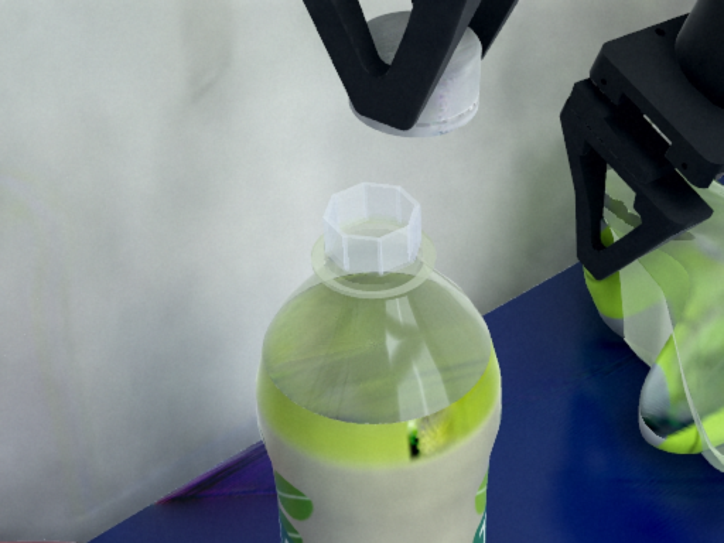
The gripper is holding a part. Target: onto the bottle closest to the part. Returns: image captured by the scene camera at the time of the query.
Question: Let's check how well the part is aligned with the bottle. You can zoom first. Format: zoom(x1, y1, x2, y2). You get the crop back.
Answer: zoom(260, 10, 560, 310)
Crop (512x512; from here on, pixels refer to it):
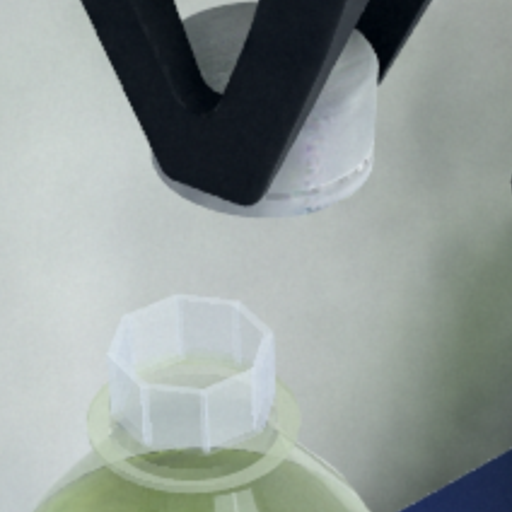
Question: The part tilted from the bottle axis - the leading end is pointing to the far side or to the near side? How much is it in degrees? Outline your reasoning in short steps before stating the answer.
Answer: Leading end at (261, 153)
10 mm back along its center line: (264, 92)
If it were straight, that would be at (259, 92)
The difference has a component of 0.0 px to the near side
At about 4.01 px/mm, that's 0.0 / 4.01 = 0.0 mm
Its top leans asin(0.0 / 10) = 0° that way
Answer: 0°
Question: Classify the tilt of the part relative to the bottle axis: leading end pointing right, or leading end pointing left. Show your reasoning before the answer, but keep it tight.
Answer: Leading end at (261, 153)
10 mm back along its center line: (264, 92)
If it were straight, that would be at (259, 92)
The difference has a component of 4.7 px right
At about 7.33 px/mm, that's 4.7 / 7.33 = 0.6 mm
Its top leans asin(0.6 / 10) = 3° that way, so its leading end points left
Answer: left
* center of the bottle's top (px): (189, 343)
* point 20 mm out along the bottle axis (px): (183, 232)
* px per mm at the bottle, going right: 6.8
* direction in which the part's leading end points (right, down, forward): [-0.02, 0.77, 0.64]
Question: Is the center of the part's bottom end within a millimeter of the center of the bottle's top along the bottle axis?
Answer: no
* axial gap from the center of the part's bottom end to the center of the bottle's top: 33.7 mm
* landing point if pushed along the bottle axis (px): (267, 345)
